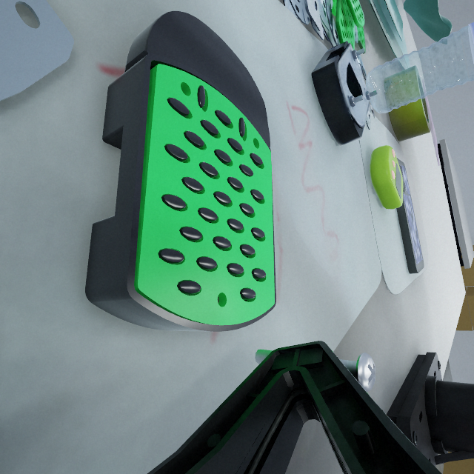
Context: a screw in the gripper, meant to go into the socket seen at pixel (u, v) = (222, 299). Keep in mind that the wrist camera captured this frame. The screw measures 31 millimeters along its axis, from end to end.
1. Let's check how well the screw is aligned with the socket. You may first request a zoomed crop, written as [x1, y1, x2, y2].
[110, 220, 330, 440]
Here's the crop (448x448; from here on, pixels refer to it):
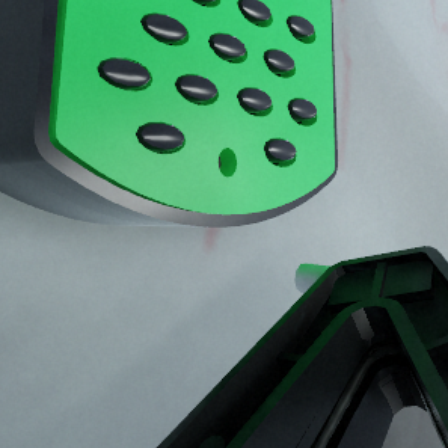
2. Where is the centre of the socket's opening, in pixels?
(227, 162)
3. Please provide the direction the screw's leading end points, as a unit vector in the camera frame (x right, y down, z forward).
[-0.73, 0.13, 0.67]
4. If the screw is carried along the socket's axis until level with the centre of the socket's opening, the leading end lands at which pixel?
(239, 273)
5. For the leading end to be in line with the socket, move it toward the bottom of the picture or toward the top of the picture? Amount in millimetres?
up, 15.8 mm
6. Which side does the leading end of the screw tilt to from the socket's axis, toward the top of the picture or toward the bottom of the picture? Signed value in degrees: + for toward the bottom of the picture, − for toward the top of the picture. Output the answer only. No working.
-3
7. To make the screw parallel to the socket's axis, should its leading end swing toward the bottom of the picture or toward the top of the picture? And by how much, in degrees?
down, 3°
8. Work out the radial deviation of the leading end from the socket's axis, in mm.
16.1 mm
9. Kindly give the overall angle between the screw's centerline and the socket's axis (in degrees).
6°
